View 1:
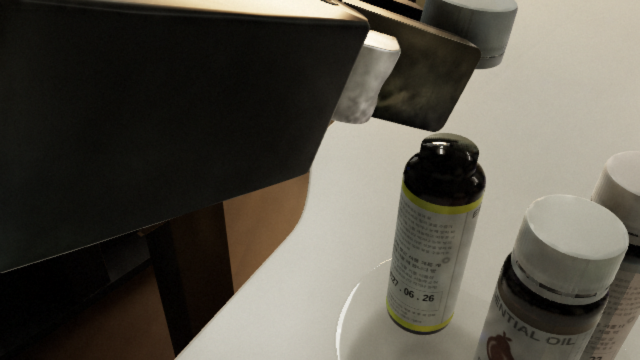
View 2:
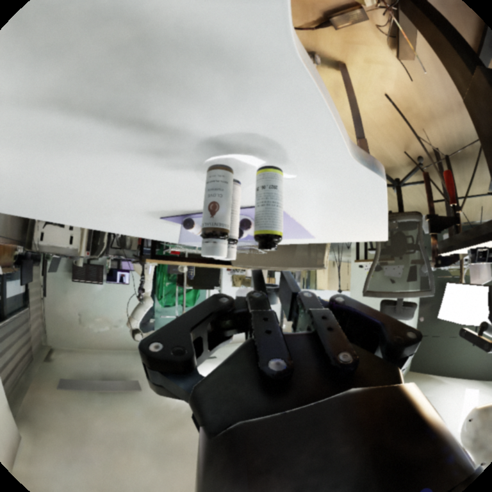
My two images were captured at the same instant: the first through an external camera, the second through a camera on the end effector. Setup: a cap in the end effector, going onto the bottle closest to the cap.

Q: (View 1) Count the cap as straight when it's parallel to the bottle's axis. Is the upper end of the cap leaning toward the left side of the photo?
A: No
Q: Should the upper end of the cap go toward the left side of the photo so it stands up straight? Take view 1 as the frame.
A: Yes
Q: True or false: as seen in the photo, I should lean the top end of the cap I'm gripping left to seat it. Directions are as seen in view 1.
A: True
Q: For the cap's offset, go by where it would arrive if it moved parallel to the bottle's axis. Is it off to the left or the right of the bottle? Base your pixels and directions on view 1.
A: left
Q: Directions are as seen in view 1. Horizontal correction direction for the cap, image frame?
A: right
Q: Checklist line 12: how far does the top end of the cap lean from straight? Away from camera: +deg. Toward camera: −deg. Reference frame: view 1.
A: 4°
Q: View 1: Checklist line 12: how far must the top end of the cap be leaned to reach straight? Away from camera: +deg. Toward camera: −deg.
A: -4°
